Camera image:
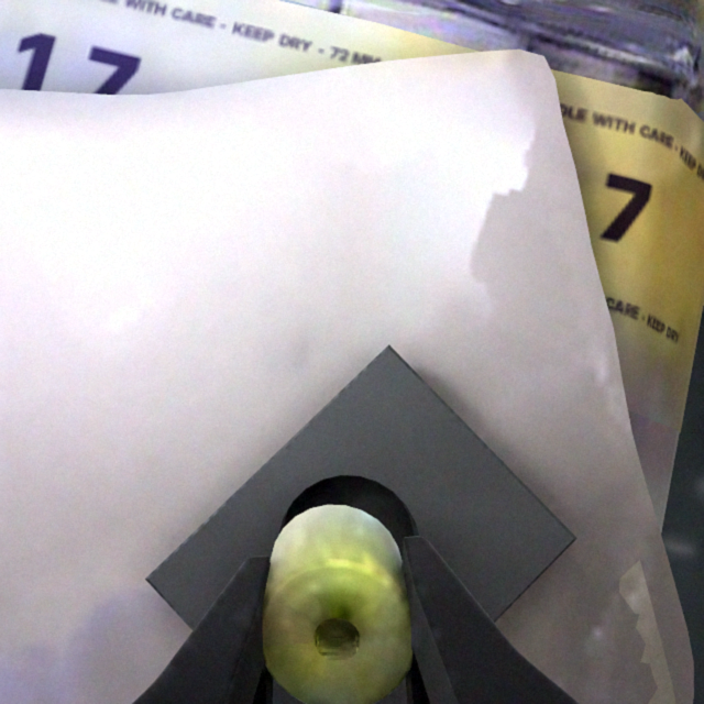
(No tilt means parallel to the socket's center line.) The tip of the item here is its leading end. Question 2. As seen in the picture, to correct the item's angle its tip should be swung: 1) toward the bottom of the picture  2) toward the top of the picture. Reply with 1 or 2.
1
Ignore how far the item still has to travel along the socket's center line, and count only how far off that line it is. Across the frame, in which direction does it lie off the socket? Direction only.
left
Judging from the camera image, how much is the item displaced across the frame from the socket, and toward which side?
2.3 mm toward the left
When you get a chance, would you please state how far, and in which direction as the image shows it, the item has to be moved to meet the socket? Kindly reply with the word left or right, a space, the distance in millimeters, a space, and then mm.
right 2.3 mm
